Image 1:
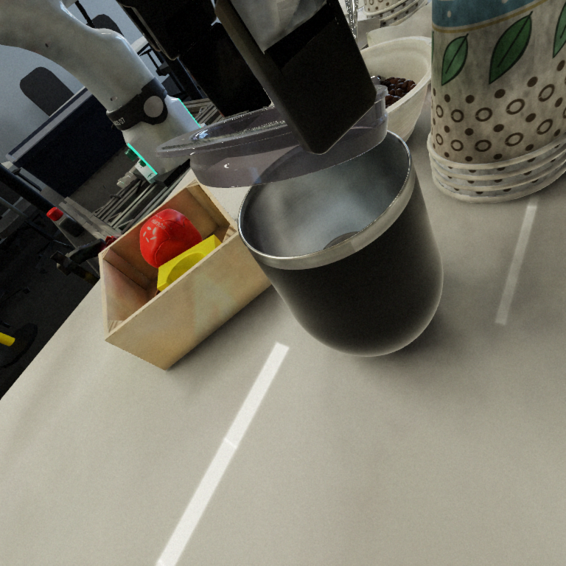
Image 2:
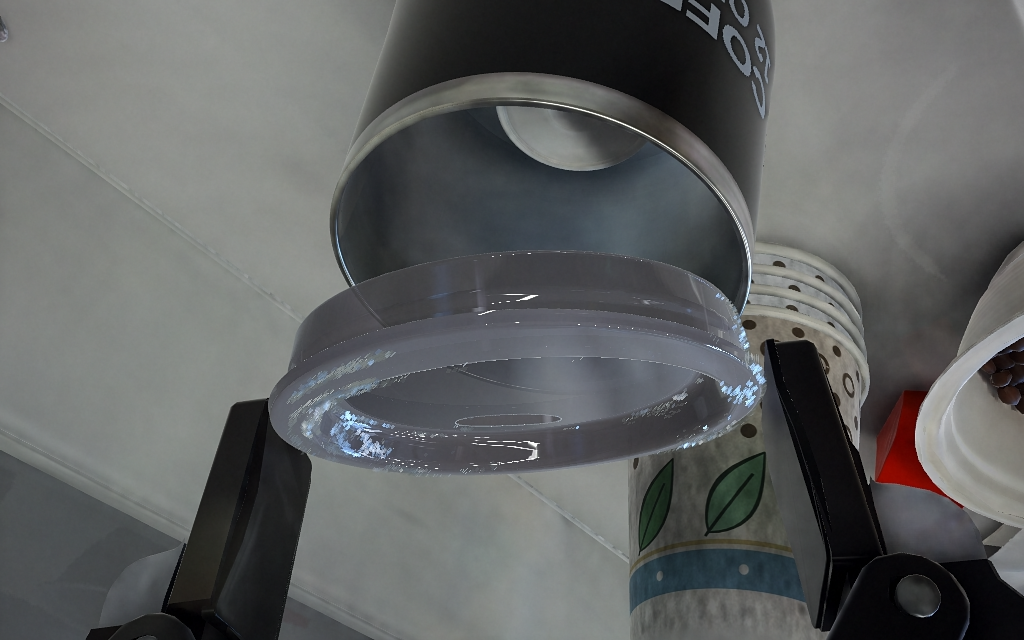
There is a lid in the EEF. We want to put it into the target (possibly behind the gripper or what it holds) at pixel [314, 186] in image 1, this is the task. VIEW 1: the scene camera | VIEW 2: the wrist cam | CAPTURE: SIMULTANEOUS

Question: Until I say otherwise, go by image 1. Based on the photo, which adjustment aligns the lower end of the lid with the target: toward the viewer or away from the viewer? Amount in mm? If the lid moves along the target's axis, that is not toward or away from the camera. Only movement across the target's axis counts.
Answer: 0 mm
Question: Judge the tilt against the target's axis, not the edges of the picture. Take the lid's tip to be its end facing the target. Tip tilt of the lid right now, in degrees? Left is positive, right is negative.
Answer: +16°
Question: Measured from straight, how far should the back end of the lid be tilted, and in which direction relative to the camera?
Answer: 15°, toward the camera
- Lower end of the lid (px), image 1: [287, 154]
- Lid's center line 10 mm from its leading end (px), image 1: [281, 126]
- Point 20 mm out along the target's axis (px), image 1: [295, 146]
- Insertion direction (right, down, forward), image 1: [0.44, 0.55, 0.71]
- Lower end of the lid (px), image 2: [516, 342]
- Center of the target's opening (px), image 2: [534, 274]
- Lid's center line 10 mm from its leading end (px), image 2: [520, 398]
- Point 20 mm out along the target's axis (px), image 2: [516, 359]
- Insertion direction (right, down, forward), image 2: [0.17, -0.77, 0.62]
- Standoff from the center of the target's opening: 19 mm
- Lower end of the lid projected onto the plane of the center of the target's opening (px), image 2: [534, 259]
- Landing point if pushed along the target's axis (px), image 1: [306, 191]
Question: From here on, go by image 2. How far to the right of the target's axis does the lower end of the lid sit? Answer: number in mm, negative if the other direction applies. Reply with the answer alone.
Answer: -1
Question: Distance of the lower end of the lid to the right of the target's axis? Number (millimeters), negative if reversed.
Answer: -1
